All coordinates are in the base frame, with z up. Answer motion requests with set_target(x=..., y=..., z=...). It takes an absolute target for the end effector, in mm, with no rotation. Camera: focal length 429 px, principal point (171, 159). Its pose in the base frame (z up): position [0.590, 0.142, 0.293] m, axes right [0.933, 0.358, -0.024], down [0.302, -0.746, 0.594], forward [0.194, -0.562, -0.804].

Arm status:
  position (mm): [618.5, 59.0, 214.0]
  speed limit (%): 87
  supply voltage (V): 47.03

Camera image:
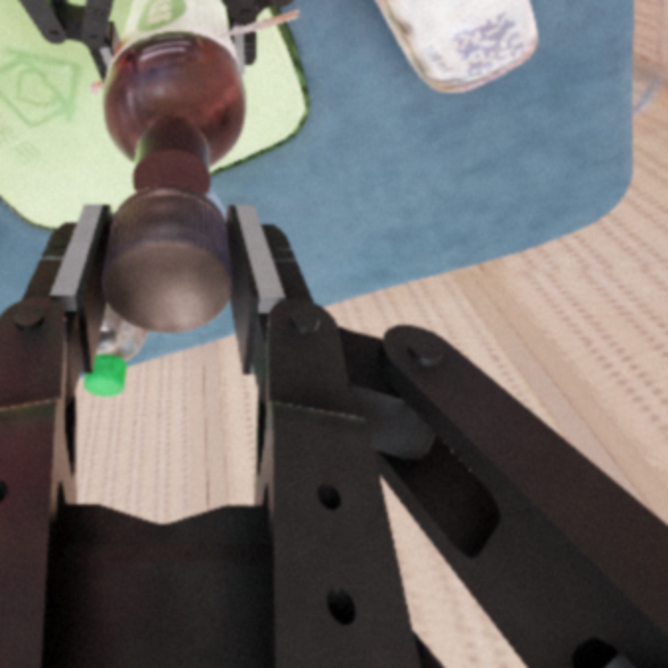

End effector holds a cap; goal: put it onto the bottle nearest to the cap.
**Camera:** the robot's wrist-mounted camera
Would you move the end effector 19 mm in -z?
set_target(x=618.5, y=59.0, z=195.0)

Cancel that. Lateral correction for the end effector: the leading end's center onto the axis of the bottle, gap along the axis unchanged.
set_target(x=621.0, y=52.5, z=214.0)
